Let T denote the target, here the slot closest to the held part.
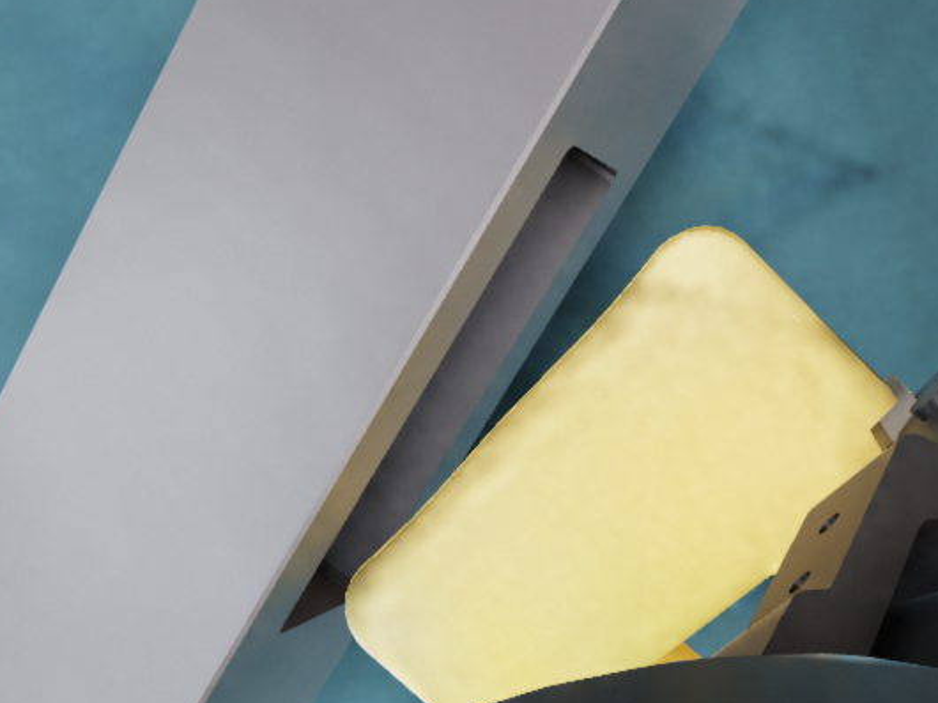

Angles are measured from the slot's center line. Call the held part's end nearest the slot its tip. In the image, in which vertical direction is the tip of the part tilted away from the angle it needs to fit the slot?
Up

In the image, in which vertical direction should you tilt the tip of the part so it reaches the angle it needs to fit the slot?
Down

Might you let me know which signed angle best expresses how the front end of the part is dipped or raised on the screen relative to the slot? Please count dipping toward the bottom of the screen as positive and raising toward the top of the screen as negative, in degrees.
-8°

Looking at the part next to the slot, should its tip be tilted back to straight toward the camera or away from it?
Its tip should be tilted back away from the camera.

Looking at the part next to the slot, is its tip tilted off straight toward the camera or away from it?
Its tip is tilted off toward the camera.

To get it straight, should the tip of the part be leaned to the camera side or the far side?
Lean it 11° to the far side.

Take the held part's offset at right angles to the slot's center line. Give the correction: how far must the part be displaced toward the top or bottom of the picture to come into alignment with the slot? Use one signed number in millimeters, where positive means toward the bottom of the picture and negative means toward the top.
+4.3 mm
